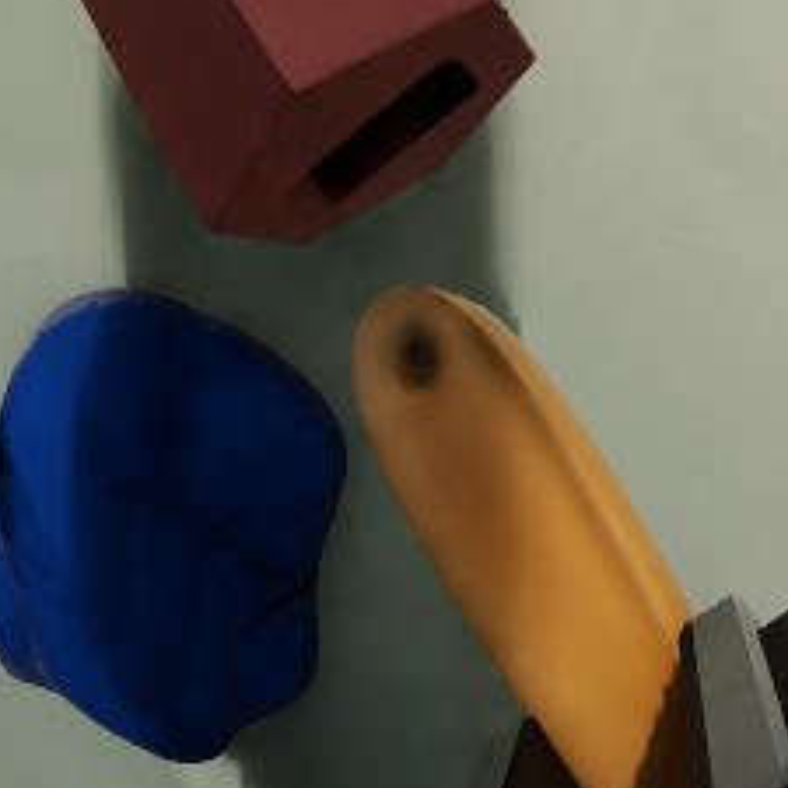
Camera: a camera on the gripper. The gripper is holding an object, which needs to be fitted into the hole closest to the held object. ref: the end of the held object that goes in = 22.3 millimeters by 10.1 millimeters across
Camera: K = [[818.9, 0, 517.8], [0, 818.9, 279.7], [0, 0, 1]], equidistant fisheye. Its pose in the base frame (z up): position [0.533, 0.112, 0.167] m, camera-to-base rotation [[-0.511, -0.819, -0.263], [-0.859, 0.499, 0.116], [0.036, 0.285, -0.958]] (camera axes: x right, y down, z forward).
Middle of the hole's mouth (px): [385, 138]
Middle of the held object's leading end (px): [392, 302]
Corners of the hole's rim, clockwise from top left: [278, 197], [451, 53], [484, 85], [331, 210]
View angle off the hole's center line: 68.3°
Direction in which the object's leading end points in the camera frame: [-0.50, -0.74, 0.44]
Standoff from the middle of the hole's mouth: 18.4 mm
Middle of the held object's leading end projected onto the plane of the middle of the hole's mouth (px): [316, 190]
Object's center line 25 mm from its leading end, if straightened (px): [505, 464]
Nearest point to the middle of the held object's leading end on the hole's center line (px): [464, 249]

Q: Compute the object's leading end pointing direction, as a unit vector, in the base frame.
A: [0.75, 0.11, -0.65]

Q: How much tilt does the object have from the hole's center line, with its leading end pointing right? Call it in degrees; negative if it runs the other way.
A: 3.1

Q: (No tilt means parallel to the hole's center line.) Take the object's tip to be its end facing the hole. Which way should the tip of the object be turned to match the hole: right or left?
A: Left

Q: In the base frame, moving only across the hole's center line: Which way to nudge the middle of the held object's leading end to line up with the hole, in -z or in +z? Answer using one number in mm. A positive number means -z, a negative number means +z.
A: 1.2

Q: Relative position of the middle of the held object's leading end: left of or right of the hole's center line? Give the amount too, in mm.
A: 11.3 mm left

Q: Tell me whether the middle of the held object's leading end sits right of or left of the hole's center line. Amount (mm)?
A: 11.3 mm left

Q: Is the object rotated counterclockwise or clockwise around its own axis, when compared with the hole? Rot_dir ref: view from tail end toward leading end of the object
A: Counterclockwise

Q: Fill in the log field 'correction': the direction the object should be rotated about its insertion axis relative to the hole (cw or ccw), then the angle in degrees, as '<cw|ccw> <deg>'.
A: cw 6.2

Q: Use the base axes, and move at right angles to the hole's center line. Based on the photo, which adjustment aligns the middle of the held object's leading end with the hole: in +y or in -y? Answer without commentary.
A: -y

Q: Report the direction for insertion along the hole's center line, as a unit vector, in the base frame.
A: [0.92, 0.12, -0.39]

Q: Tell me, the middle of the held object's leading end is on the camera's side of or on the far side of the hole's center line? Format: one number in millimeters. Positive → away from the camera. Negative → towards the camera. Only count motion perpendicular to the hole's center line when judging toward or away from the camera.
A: 1.4

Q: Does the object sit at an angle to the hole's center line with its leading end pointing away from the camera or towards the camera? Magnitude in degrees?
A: 17.5° away

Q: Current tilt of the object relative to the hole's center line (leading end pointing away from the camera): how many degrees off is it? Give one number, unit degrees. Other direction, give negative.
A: 17.5
